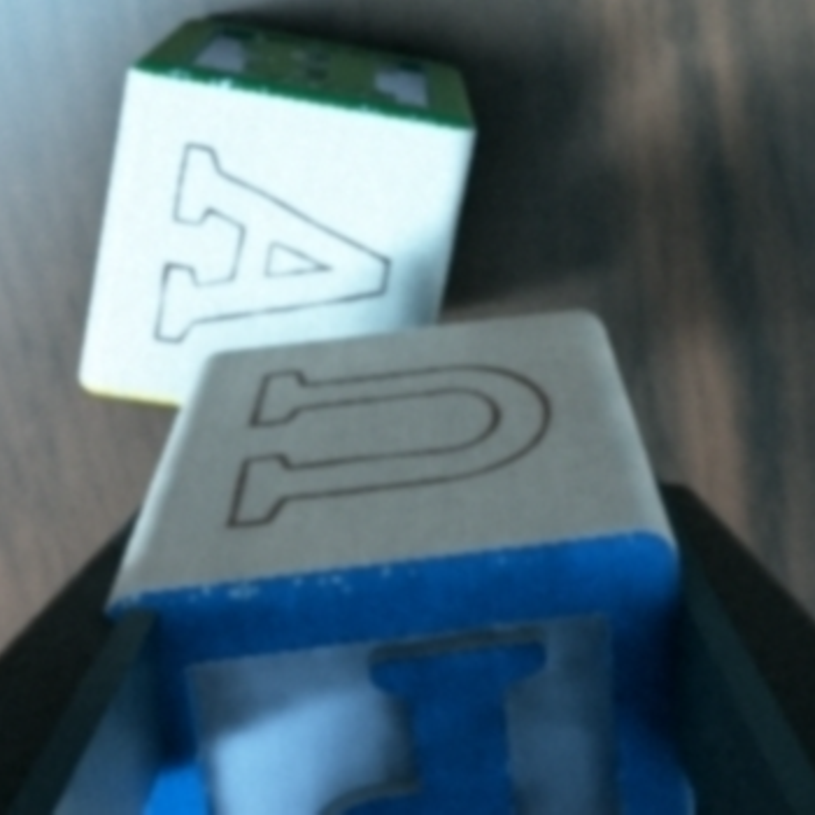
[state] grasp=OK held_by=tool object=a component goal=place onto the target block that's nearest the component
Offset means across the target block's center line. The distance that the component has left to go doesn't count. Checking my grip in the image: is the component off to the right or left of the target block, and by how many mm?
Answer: Right, 13.9 mm
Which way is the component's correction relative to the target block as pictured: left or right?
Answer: Left
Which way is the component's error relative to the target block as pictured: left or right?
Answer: Right
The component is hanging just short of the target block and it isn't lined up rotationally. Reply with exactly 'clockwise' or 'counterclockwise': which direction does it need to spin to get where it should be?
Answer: clockwise
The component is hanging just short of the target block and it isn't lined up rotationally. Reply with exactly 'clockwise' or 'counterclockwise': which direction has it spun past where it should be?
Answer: counterclockwise
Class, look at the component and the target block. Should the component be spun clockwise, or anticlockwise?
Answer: clockwise
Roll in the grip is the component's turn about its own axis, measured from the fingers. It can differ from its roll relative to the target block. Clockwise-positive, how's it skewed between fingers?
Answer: -7°
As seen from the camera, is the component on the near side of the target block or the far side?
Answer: far
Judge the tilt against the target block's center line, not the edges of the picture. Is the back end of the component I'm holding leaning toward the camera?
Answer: No.
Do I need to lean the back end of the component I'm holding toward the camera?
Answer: Yes.
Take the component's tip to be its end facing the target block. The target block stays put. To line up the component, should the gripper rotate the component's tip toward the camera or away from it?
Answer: Rotate the tip 3° away from the camera.
